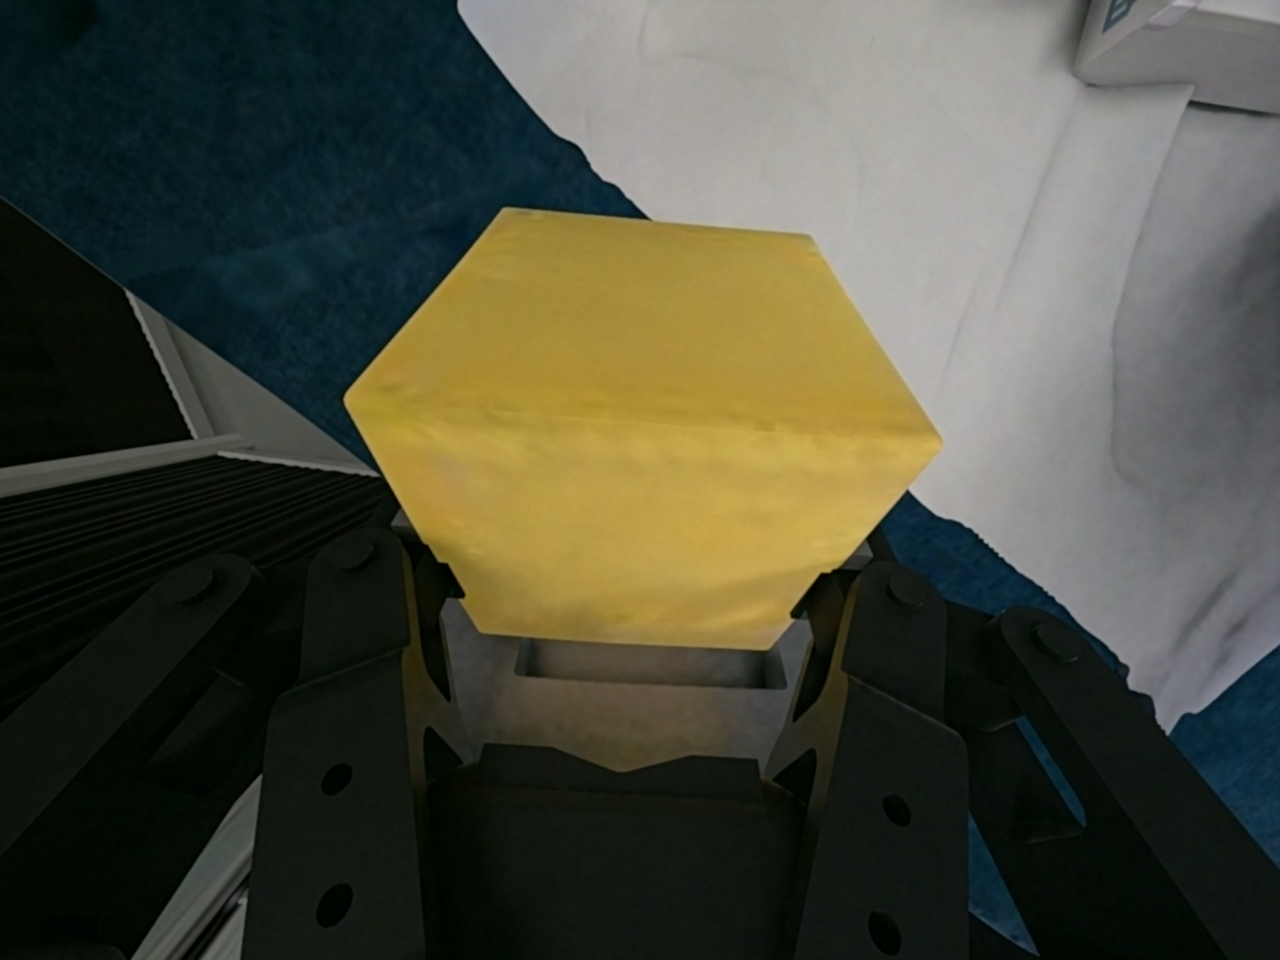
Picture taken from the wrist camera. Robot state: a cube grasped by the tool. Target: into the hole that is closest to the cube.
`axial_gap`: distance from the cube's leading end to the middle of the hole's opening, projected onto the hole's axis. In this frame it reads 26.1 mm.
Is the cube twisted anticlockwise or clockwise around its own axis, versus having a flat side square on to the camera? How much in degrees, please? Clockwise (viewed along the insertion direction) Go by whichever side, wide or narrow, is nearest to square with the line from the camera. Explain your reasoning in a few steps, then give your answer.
Across its leading end, its midline runs from (513, 517) to (750, 534)
Square to the camera, that would run from (514, 514) to (750, 536)
So it's rolled about 1° anticlockwise
=> Anticlockwise, 1°
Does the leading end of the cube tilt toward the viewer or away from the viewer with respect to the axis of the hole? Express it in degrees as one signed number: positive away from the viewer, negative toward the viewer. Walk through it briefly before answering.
If it were straight, the cube would be seen about 43° from end-on
It's seen about 35° from end-on
Its rear end leans 43 - 35 = 8° toward the viewer, so its leading end points away from the viewer
=> 8
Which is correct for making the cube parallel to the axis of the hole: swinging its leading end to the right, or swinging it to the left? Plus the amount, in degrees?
Right, 1°
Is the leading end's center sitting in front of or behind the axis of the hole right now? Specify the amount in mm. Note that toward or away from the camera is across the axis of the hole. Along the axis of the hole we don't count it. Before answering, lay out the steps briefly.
Leading end at (632, 525), hole at (652, 571)
Gap along the axis ≈ 26.1 mm
Pushed straight in, it lands at (628, 579)
Its miss has a component of 10.5 px toward the viewer
Scale that way ≈ 2.42 px/mm
Offset = 10.5 / 2.42 = 4.3 mm
=> In front, 4.3 mm
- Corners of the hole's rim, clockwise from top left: (560, 489), (744, 502), (789, 693), (512, 676)
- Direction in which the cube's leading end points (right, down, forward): [-0.07, 0.66, 0.75]
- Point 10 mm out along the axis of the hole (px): (655, 552)
